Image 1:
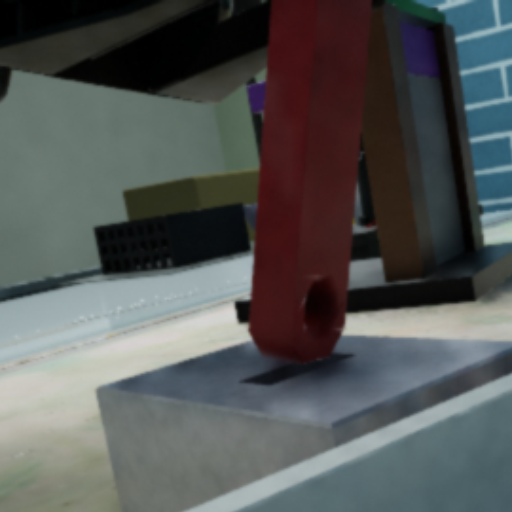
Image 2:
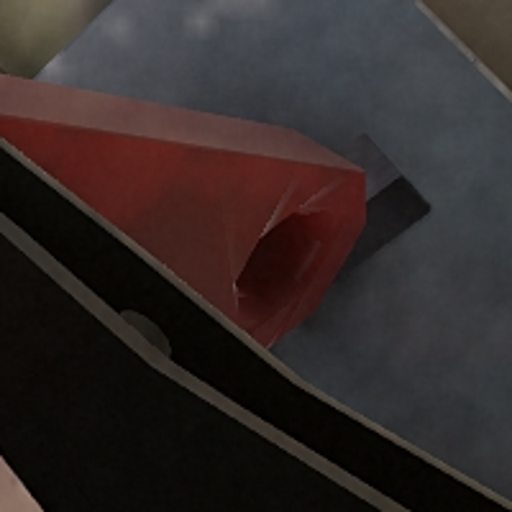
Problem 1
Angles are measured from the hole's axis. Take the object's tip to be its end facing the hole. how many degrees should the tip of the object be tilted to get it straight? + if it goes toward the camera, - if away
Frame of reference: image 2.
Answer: -14°
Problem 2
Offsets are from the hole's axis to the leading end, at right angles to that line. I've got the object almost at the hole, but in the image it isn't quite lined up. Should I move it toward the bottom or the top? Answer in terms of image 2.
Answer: top
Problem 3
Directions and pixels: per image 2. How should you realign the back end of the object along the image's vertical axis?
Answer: Tilt it up
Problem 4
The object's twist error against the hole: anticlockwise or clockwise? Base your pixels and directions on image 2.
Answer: The twist error is anticlockwise.
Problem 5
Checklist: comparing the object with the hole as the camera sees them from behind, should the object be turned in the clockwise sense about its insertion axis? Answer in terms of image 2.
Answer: Yes
